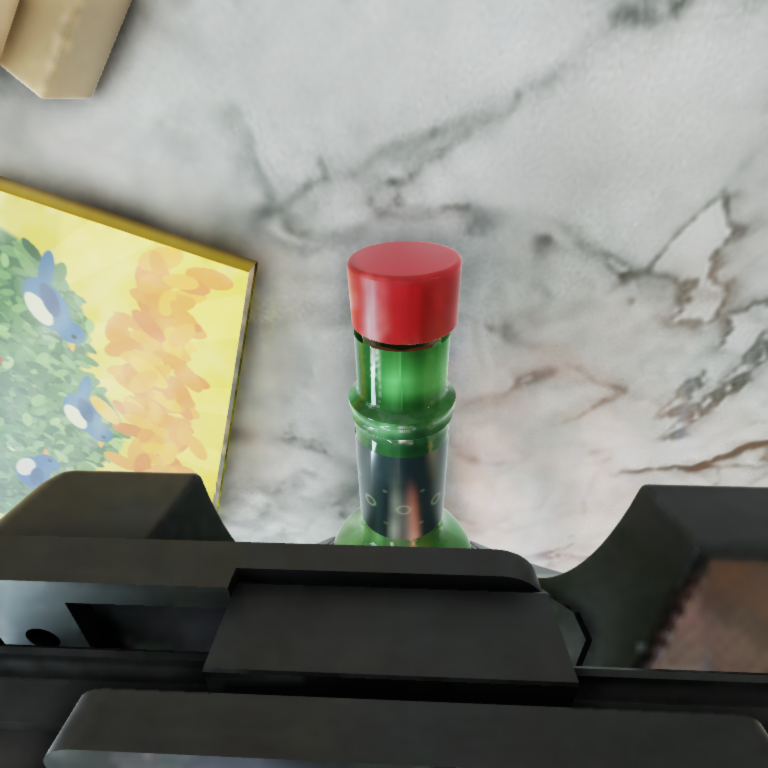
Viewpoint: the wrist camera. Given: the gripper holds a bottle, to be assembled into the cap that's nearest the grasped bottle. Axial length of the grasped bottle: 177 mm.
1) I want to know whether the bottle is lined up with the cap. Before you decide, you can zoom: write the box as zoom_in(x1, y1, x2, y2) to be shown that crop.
zoom_in(230, 240, 550, 560)
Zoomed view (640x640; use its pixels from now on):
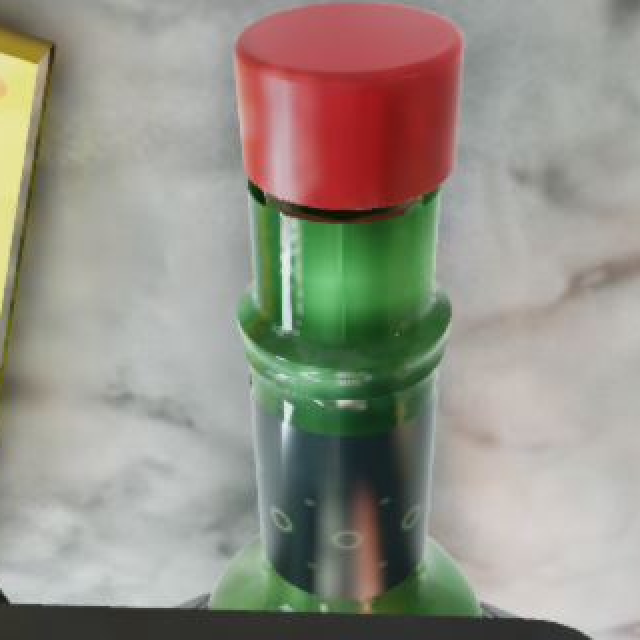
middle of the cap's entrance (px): (348, 157)
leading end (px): (343, 180)
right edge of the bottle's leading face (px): (440, 179)
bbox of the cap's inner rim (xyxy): [247, 116, 452, 208]
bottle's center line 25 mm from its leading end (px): (343, 355)
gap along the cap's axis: 3.9 mm
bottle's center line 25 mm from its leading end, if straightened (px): (345, 346)
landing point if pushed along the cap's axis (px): (343, 149)
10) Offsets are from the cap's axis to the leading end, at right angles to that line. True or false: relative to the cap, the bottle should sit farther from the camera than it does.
False
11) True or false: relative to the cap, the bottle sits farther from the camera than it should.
True
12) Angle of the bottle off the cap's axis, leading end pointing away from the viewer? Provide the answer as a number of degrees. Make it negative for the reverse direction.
4
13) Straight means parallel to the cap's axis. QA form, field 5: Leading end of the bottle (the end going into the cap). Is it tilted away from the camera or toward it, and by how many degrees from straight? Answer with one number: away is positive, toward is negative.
4°
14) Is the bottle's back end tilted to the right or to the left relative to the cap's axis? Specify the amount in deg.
1 deg left
